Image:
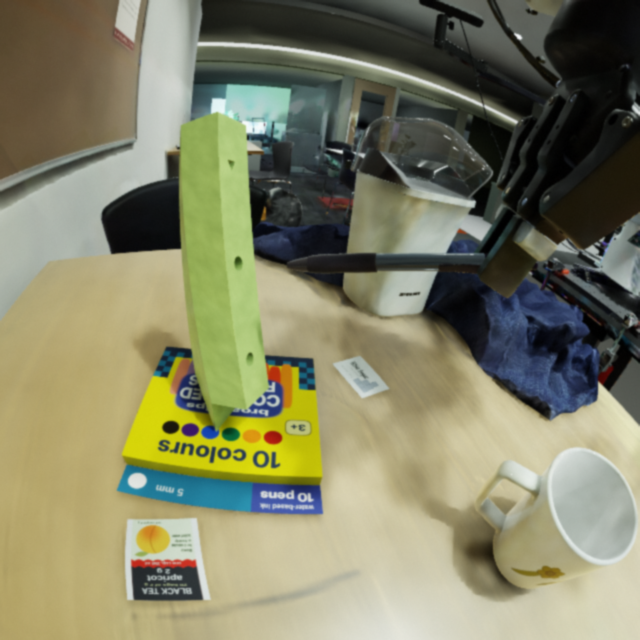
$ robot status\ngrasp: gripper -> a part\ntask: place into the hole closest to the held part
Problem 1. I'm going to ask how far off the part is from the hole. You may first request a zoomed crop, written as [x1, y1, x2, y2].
[210, 230, 340, 360]
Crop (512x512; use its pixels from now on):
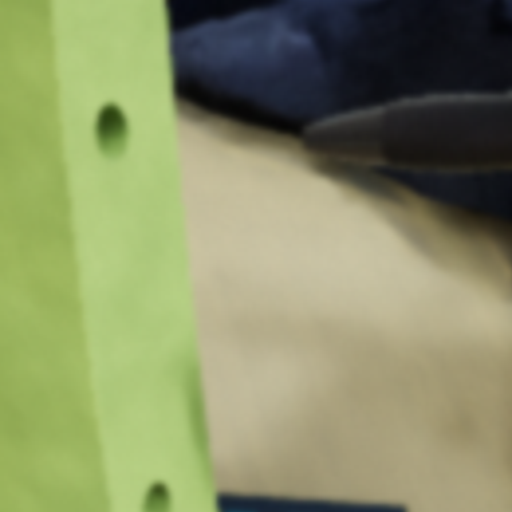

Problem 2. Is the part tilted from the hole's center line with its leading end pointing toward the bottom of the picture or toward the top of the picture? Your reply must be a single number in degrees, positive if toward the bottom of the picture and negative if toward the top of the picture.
0

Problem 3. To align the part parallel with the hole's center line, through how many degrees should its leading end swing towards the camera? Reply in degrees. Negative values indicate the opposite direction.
0

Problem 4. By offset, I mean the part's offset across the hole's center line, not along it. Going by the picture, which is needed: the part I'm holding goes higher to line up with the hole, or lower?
higher

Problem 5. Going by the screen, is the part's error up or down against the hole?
The error is down on the screen.
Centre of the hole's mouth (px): [112, 132]
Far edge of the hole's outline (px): [128, 131]
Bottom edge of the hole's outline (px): [113, 162]
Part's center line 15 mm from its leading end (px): [398, 135]

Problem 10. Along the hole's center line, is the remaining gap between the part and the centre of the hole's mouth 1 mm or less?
No
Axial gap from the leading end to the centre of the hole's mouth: 34.1 mm
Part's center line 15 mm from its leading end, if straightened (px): [398, 135]
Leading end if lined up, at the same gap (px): [302, 120]
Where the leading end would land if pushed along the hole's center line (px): [116, 150]
